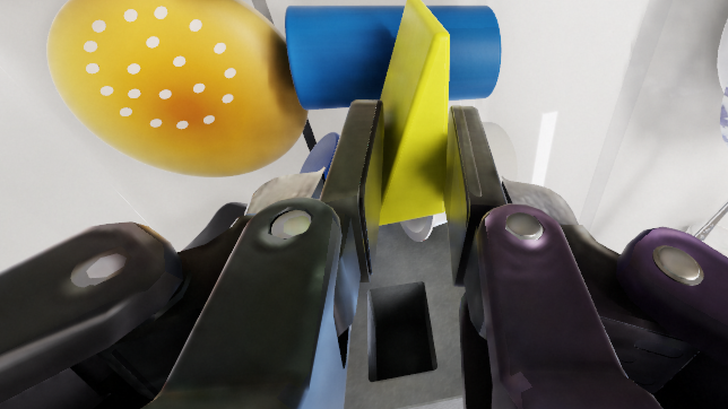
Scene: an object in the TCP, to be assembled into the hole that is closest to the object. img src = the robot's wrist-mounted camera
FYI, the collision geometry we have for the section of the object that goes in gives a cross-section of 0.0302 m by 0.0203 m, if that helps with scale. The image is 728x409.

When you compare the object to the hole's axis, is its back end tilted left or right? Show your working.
Leading end at x=401, y=184
30 mm back along its center line: x=390, y=90
If it were straight, that would be at x=393, y=90
The difference has a component of 3.7 px left
At about 4.23 px/mm, that's 3.7 / 4.23 = 0.9 mm
Its back end leans asin(0.9 / 30) = 2° that way, so its leading end points right
Final answer: Left
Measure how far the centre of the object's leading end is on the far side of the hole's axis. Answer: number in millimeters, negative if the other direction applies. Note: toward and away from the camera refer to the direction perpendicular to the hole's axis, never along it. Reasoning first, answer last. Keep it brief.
Leading end at x=401, y=184, hole at x=399, y=325
Gap along the axis ≈ 48.2 mm
Pushed straight in, it lands at x=408, y=277
Its miss has a component of 46.7 px farther from the camera
Scale that way ≈ 2.55 px/mm
Offset = 46.7 / 2.55 = 18.3 mm
Final answer: 18.3
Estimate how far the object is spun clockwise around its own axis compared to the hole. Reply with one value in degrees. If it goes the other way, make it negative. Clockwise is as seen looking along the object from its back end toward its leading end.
-4
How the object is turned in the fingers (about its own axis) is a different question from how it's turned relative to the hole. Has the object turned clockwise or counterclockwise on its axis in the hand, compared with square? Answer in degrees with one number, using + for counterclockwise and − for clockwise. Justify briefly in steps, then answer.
Across its leading end, its midline runs from x=367, y=189 to x=433, y=178
Square in the fingers, that would run from x=367, y=185 to x=434, y=182
So it's rolled about 11° counterclockwise
Final answer: 11
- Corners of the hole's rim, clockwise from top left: x=367, y=289, x=424, y=281, x=438, y=369, x=368, y=382
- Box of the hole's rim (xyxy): [367, 281, 438, 382]
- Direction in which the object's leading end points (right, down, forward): [0.01, 0.77, 0.64]
